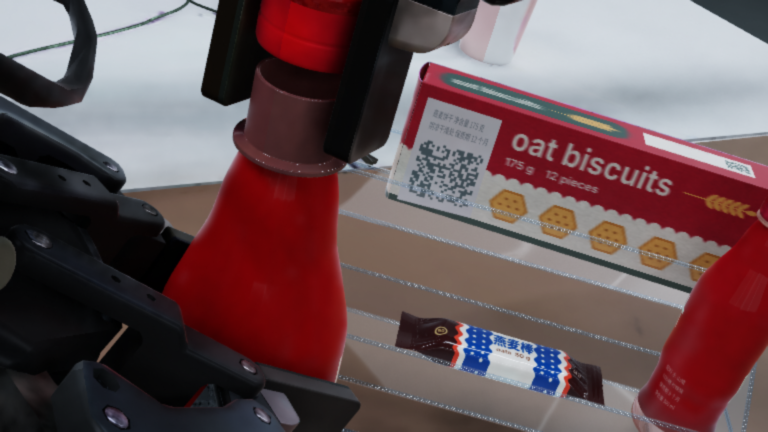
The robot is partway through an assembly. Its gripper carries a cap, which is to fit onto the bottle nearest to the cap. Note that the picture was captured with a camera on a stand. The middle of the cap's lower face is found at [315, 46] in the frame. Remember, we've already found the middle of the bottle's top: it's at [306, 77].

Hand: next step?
Shift the cap 2 mm closer to the camera. Then slide it straight on.
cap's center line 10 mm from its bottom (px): [324, 6]
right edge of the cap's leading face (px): [374, 60]
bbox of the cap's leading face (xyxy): [255, 21, 374, 74]
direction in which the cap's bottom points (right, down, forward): [-0.24, 0.83, 0.51]
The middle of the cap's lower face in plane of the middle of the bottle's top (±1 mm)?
no
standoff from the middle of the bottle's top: 7 mm
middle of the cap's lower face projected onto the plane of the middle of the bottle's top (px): [309, 74]
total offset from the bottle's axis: 2 mm
